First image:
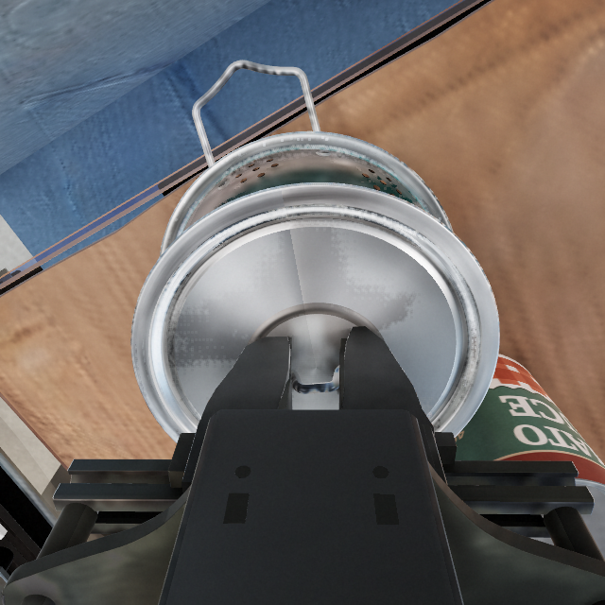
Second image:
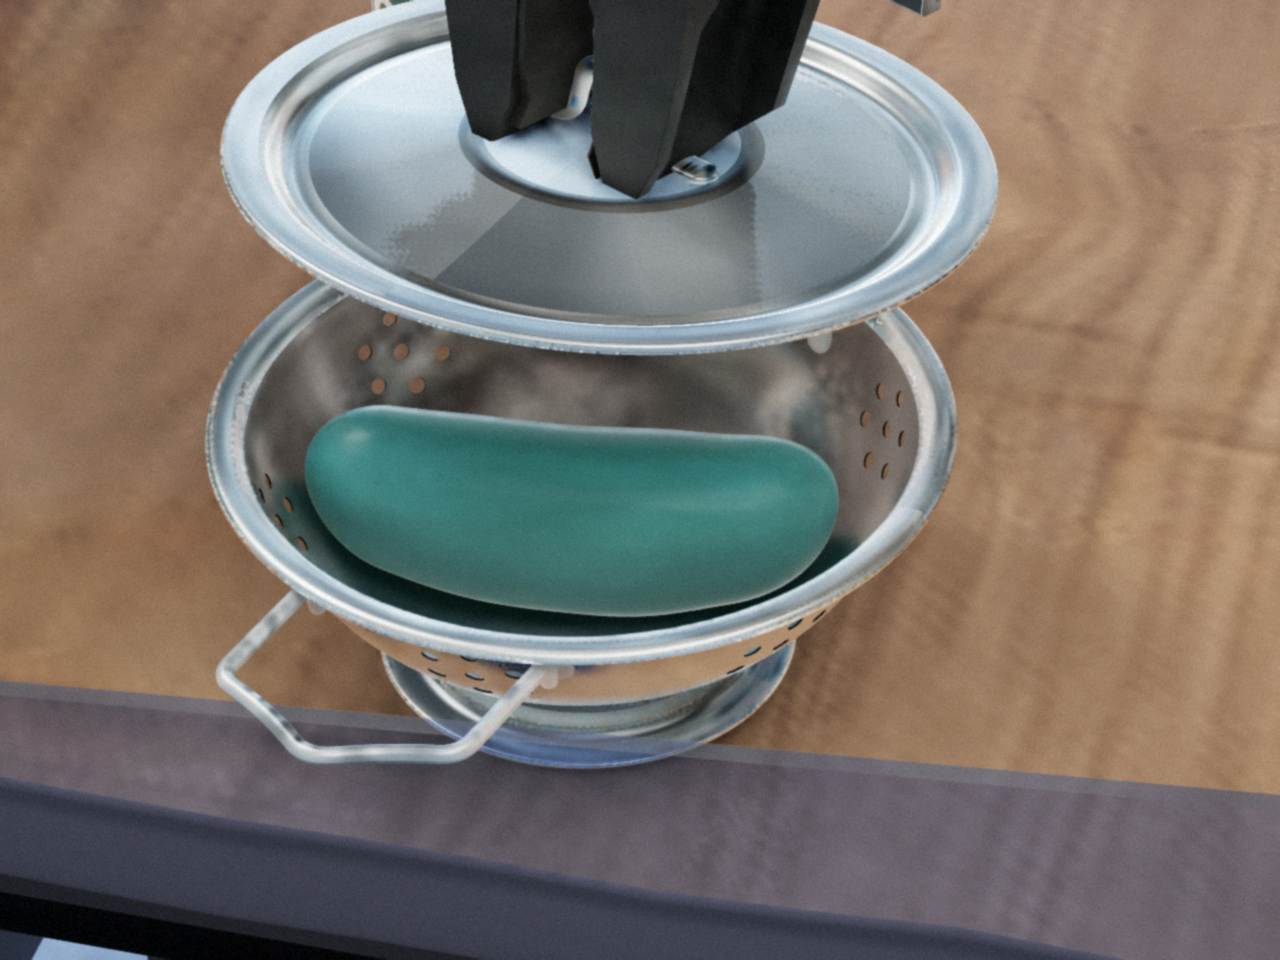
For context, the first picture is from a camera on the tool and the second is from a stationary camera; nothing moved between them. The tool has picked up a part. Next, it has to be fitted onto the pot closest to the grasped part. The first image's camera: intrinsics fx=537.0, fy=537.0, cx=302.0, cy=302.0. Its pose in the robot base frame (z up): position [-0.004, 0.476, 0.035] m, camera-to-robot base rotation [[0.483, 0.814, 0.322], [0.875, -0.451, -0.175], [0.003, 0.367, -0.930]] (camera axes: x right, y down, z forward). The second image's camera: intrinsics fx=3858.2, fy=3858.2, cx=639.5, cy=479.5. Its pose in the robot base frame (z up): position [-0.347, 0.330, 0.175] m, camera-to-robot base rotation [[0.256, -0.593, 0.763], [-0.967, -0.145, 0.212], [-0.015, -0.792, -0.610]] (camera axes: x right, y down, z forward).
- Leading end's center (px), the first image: [315, 358]
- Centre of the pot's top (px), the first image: [309, 289]
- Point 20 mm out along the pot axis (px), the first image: [310, 312]
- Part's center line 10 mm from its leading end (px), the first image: [317, 379]
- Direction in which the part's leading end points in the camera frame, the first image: [-0.02, -0.47, 0.88]
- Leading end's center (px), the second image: [610, 168]
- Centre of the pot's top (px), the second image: [581, 412]
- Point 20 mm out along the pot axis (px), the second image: [578, 290]
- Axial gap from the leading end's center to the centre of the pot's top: 34.5 mm
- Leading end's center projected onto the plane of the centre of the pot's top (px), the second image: [615, 383]
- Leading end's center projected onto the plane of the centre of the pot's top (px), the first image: [312, 311]
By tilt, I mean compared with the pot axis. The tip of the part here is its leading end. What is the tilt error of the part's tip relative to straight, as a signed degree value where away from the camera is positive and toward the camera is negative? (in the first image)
-7°
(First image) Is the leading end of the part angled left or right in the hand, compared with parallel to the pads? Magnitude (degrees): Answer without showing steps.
2° left
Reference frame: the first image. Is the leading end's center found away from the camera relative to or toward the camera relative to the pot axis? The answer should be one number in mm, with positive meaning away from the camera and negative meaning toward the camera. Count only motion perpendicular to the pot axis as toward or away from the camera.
7.9
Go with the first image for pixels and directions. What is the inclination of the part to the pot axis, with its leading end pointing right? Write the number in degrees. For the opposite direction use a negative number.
0
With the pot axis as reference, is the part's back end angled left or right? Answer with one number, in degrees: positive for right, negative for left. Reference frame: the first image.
0
